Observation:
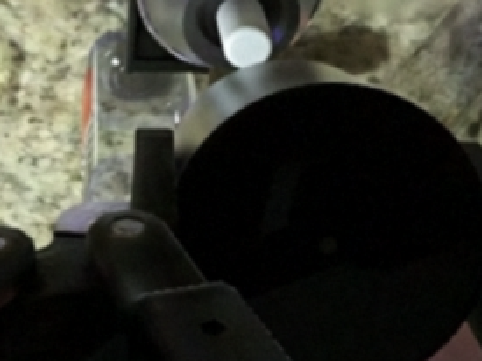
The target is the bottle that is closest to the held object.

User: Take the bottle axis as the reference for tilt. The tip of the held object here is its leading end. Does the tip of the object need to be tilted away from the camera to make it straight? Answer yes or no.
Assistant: no

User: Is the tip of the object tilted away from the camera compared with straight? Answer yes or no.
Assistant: yes

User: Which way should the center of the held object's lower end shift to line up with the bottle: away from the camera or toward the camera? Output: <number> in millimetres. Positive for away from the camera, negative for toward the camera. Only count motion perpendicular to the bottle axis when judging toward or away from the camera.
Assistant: -7.9

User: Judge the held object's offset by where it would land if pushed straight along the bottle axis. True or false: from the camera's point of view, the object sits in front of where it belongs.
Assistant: False

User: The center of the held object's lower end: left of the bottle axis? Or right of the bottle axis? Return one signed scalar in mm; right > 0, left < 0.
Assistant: 0.1
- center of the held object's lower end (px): (285, 182)
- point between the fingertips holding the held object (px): (297, 172)
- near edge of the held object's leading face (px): (248, 65)
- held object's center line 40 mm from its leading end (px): (320, 234)
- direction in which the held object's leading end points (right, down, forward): [0.04, -0.17, 0.99]

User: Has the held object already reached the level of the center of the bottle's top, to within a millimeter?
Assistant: no
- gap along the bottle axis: 40.9 mm
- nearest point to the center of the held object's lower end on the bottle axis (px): (277, 153)
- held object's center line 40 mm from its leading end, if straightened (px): (326, 329)
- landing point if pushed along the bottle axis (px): (256, 75)
